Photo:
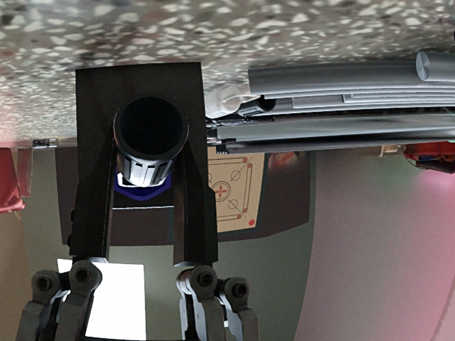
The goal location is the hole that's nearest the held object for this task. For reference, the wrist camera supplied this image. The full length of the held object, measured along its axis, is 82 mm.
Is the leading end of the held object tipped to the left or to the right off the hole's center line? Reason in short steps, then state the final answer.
Leading end at (140,179)
50 mm back along its center line: (145,153)
If it were straight, that would be at (137,190)
The difference has a component of 8.3 px to the right
At about 2.15 px/mm, that's 8.3 / 2.15 = 3.9 mm
Its tail end leans asin(3.9 / 50) = 4° that way, so its leading end points to the left
So: Left

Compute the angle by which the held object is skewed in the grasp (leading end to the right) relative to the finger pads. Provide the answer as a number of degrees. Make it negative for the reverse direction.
1

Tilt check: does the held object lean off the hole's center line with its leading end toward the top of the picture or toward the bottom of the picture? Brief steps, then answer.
Leading end at (140,179)
50 mm back along its center line: (145,153)
If it were straight, that would be at (137,190)
The difference has a component of 36.4 px toward the top of the picture
At about 2.14 px/mm, that's 36.4 / 2.14 = 17.0 mm
Its tail end leans asin(17.0 / 50) = 20° that way, so its leading end points toward the bottom of the picture
So: Down

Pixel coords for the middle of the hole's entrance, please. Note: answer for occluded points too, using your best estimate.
(141,178)

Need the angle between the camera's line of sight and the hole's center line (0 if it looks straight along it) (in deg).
6

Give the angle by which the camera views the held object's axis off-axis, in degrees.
14

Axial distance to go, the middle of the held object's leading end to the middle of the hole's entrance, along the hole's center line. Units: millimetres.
Unclear when looking along the axis: probably 0 to 17 mm. A side view would help.

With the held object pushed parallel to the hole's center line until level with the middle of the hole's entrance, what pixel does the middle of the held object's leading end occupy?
(140,178)
